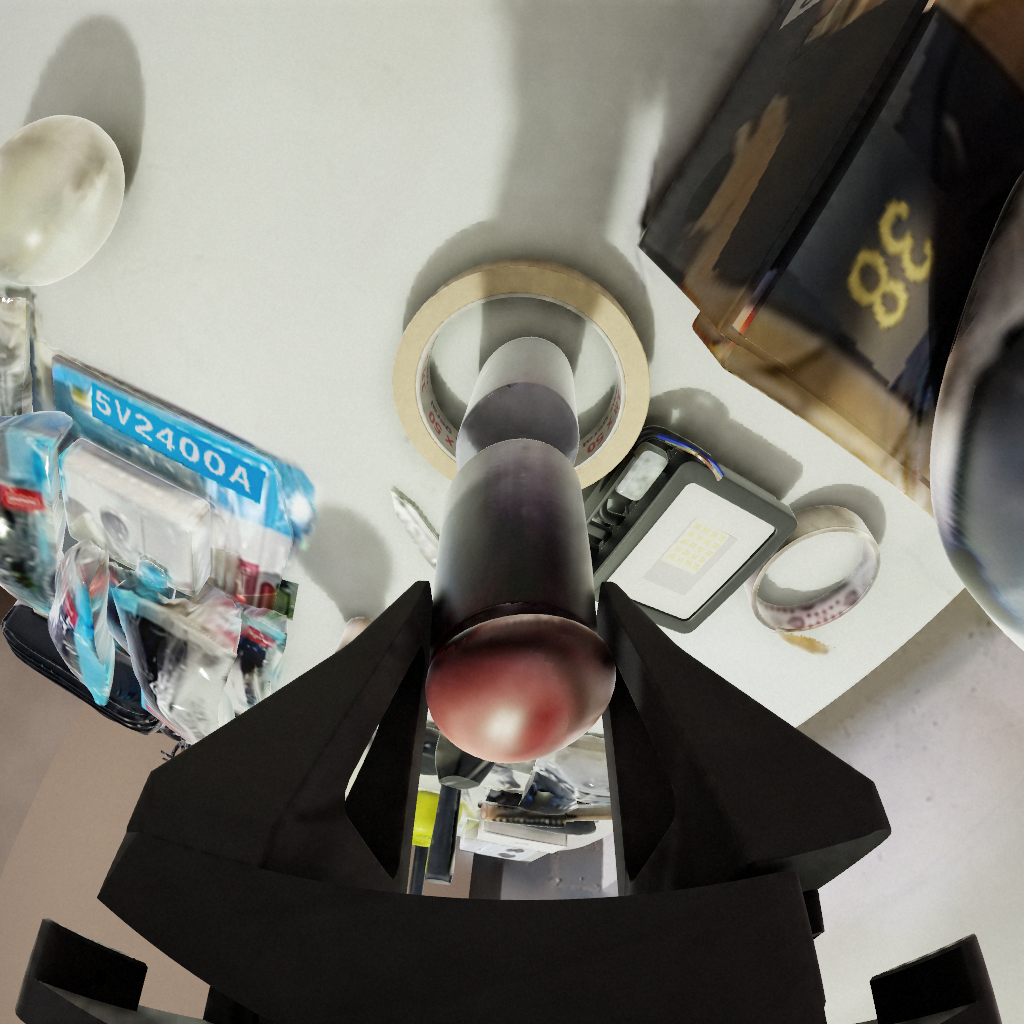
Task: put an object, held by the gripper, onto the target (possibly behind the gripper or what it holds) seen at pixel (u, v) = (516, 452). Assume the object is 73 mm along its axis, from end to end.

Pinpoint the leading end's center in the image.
(511, 513)
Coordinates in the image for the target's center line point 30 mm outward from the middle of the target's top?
(509, 507)
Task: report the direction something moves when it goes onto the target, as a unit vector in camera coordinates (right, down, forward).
[0.07, -0.60, 0.79]
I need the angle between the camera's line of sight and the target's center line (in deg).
31°
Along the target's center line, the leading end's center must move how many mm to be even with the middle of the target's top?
24.1 mm
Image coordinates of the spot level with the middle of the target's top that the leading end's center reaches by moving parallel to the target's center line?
(516, 469)
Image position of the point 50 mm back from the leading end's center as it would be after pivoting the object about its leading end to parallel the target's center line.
(495, 650)
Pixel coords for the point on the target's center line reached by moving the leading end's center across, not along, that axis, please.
(510, 495)
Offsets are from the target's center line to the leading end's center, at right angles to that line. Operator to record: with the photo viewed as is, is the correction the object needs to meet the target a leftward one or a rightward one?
Leftward
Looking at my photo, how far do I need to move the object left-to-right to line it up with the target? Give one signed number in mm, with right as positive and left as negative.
-0.8 mm
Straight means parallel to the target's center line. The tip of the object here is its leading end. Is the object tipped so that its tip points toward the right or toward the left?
Its tip points toward the left.
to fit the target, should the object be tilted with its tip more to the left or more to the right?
right
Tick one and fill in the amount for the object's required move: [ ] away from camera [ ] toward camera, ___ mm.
Toward camera, 6.4 mm
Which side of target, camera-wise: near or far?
Far.
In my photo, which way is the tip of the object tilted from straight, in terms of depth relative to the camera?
Away from the camera
